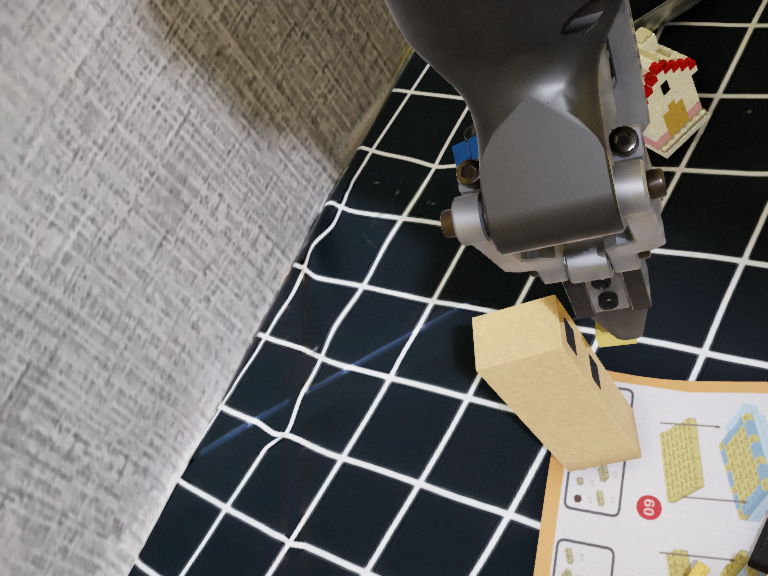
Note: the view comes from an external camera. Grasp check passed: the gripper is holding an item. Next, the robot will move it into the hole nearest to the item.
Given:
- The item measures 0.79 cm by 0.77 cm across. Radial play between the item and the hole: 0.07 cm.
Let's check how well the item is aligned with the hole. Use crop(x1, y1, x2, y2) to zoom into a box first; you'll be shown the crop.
crop(530, 290, 630, 390)
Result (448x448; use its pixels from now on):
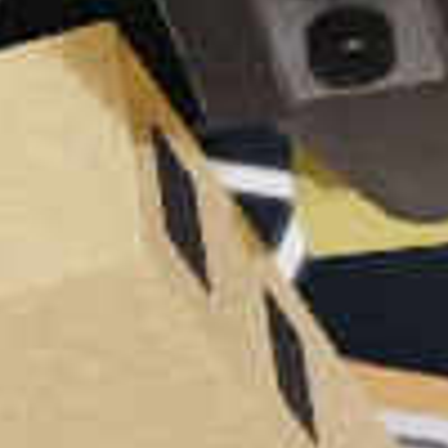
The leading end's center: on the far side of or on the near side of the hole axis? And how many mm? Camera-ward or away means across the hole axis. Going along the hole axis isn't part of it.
near side, 0.4 mm
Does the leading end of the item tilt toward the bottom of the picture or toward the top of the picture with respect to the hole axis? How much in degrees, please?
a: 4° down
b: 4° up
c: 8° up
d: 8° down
c
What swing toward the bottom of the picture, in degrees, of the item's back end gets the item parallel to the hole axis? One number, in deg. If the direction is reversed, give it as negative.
-8
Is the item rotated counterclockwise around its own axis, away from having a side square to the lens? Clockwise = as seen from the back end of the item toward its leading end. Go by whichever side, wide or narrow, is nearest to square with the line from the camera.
no
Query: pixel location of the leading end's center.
[297, 182]
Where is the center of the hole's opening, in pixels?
[180, 207]
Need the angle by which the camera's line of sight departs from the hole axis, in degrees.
78°
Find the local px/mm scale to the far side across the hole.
3.0
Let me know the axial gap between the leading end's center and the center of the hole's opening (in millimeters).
8.5 mm
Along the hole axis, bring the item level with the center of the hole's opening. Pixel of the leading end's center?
[181, 213]
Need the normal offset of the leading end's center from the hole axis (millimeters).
0.6 mm
